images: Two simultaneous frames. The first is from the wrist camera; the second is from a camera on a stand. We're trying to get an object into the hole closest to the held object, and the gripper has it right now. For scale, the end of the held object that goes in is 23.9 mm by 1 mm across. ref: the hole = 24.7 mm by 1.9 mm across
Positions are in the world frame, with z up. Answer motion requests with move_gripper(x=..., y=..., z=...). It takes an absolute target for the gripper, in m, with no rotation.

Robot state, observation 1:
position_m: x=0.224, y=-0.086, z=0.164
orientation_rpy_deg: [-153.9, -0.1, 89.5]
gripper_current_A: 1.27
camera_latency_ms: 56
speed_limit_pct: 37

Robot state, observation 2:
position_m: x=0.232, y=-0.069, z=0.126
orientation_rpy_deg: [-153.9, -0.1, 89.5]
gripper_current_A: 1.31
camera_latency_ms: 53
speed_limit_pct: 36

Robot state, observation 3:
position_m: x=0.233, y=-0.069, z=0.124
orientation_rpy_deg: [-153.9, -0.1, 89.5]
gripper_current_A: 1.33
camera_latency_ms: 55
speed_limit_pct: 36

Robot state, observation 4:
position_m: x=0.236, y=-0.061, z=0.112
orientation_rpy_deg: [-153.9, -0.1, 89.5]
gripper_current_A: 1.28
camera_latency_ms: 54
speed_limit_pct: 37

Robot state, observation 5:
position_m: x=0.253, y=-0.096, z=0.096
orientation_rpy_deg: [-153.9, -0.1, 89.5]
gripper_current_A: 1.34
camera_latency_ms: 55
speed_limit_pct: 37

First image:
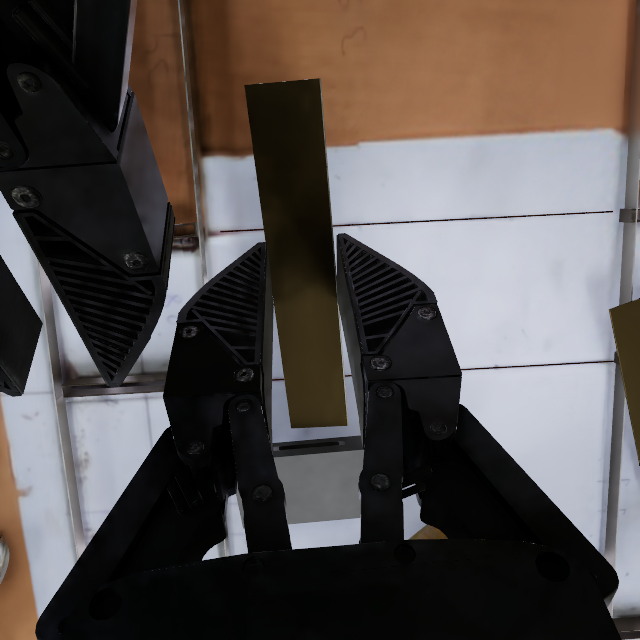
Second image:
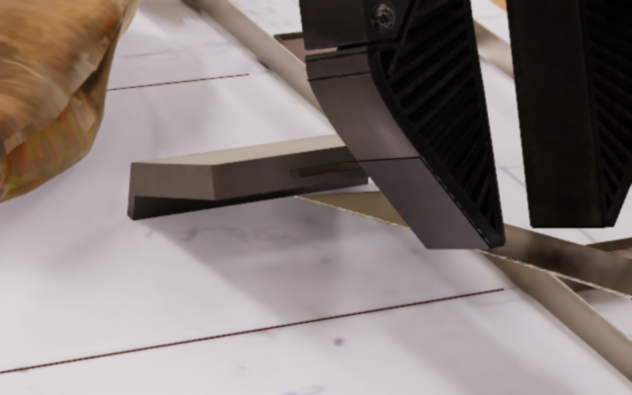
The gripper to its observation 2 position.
move_gripper(x=0.232, y=-0.069, z=0.126)
